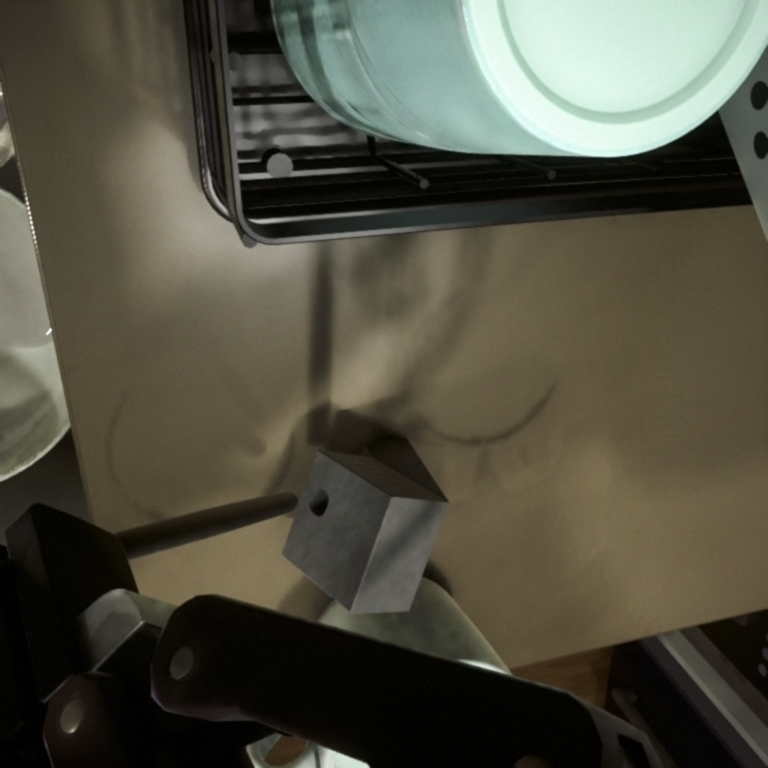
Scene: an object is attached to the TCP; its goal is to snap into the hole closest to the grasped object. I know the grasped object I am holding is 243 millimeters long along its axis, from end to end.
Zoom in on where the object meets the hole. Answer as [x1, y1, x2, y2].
[200, 440, 350, 590]
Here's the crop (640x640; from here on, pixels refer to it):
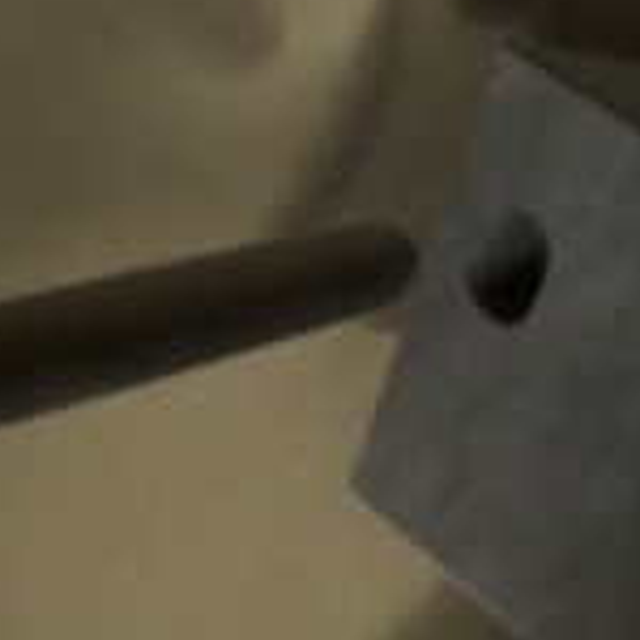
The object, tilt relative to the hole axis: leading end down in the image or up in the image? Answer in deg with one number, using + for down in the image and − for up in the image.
-5
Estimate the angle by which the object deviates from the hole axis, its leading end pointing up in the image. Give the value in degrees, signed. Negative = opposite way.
5
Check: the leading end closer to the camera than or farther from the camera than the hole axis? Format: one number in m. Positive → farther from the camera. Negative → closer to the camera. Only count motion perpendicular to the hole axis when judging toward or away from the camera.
0.0069
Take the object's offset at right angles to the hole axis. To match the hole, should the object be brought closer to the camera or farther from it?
Closer
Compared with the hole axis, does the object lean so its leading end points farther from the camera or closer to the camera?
farther
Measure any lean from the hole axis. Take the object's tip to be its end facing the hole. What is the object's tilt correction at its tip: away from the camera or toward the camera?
The tip needs 36° toward the camera.
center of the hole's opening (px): (507,264)
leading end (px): (377,261)
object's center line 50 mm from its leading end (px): (198,310)
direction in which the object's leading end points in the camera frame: [0.15, 0.08, 0.99]
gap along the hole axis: 0.0094 m
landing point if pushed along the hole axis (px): (457,268)
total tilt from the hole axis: 36°
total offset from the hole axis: 0.0069 m
